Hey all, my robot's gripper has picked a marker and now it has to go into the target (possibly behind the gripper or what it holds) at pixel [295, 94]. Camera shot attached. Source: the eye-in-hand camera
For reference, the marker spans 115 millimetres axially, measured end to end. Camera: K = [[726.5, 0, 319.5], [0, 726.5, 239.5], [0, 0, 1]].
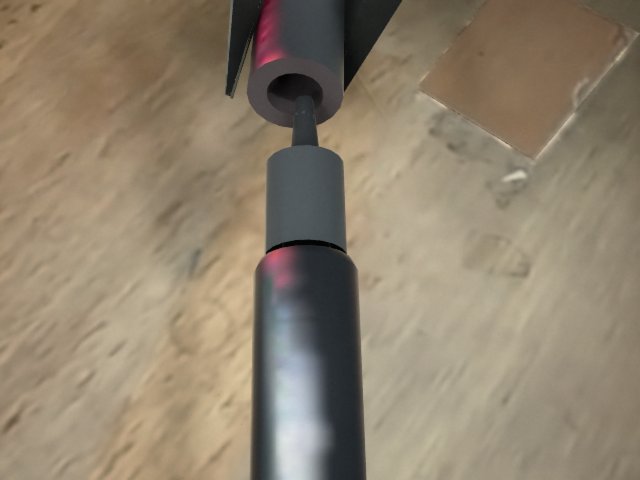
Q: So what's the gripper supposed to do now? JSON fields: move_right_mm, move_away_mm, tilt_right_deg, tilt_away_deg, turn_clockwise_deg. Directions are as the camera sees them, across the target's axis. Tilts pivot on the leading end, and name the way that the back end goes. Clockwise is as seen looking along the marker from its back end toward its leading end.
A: {"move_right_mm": -1.5, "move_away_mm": 0.4, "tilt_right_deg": -3, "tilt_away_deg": -8, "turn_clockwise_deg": 0}
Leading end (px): (304, 99)
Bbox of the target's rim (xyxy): [266, 73, 323, 114]
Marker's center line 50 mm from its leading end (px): (307, 419)
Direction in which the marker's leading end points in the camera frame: [-0.02, -0.90, 0.44]
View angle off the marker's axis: 53.0 degrees
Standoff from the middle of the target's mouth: 0.0013 m
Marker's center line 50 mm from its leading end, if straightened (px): (287, 400)
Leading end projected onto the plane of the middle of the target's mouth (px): (304, 93)
